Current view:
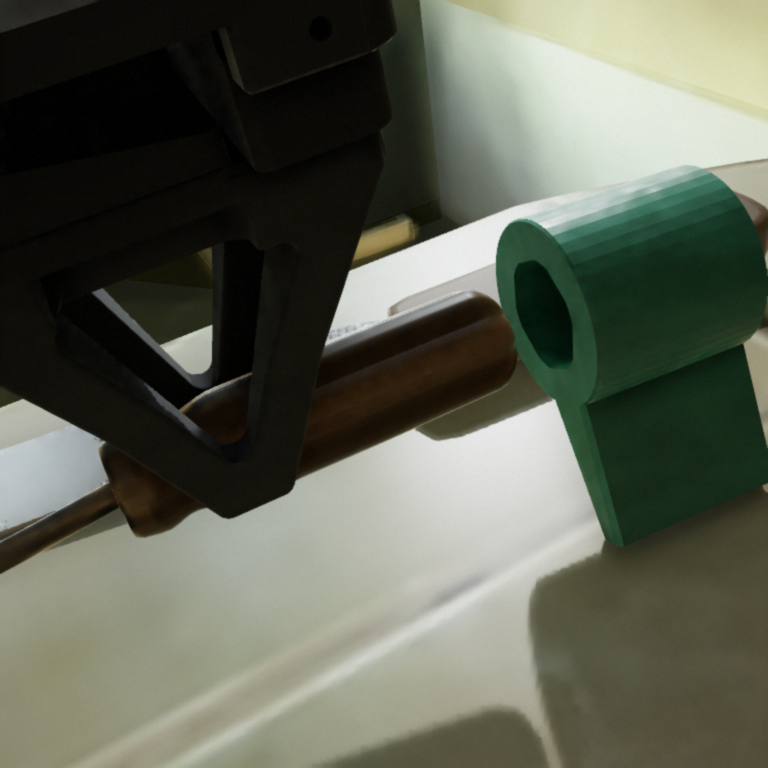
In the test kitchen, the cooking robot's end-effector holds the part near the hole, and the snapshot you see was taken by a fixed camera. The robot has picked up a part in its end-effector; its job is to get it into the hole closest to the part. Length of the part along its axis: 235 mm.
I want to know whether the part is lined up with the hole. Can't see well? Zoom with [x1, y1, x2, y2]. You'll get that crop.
[280, 110, 710, 540]
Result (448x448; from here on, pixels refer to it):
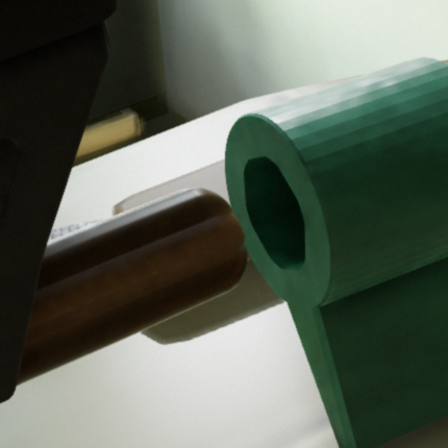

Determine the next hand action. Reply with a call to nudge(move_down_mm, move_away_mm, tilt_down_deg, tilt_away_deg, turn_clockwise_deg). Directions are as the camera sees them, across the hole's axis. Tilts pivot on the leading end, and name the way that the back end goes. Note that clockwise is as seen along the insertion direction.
nudge(0.5, 4.5, -5, -3, 0)

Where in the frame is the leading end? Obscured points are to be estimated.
(235, 225)

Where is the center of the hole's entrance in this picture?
(273, 214)

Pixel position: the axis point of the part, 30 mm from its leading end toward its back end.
(99, 287)

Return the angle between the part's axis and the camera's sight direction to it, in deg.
71 degrees

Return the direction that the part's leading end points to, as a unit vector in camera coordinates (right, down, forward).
[0.89, -0.41, 0.19]

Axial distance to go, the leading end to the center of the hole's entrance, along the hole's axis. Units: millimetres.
10.5 mm

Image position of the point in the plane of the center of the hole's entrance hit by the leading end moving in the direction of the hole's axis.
(281, 208)

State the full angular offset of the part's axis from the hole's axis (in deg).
6 degrees
